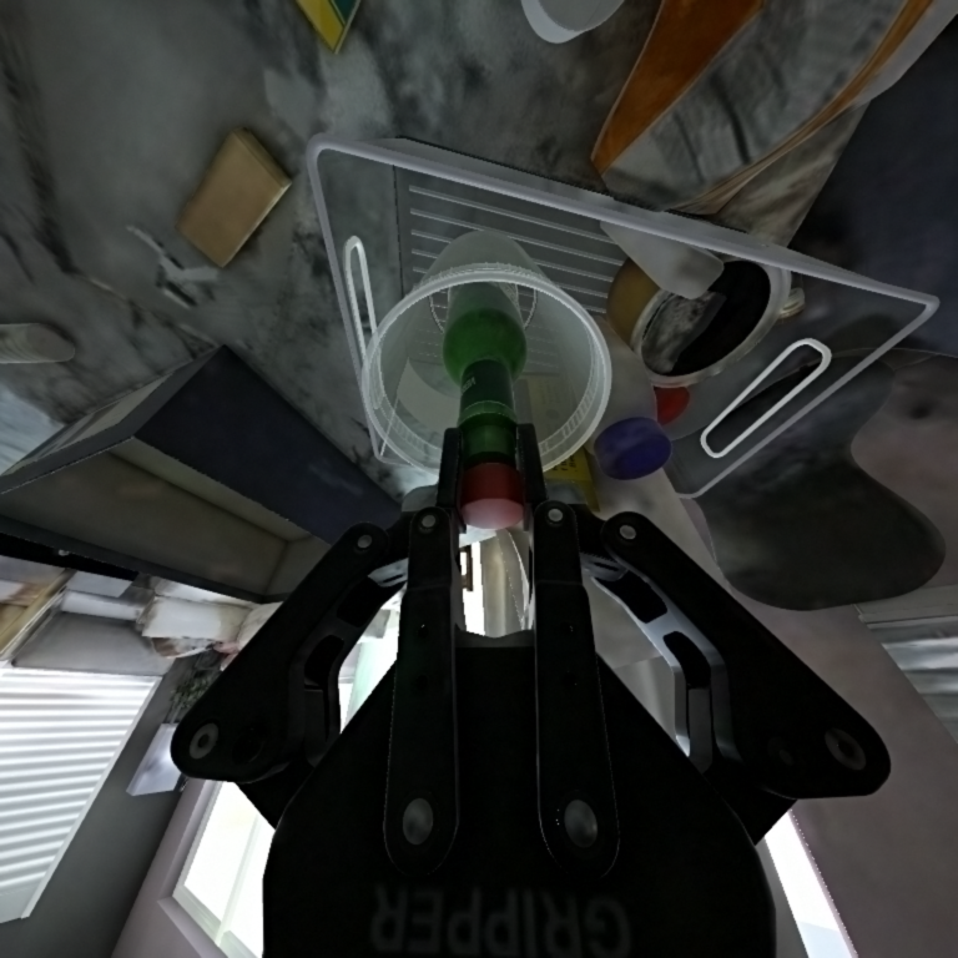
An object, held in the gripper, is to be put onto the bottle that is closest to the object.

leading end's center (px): (491, 481)
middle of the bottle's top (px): (489, 469)
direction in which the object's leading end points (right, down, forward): [0.00, -0.80, 0.60]
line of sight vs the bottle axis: 50°
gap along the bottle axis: 3 mm
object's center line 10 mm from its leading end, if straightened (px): (492, 503)
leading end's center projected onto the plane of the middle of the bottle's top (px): (491, 476)

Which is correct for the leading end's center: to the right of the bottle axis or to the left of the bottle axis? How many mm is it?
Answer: 1 mm right

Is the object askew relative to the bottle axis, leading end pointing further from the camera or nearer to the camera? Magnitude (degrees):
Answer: 2° nearer

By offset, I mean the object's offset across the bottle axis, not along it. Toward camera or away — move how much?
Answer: 4 mm toward the camera.

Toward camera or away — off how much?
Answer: 4 mm away from the camera.
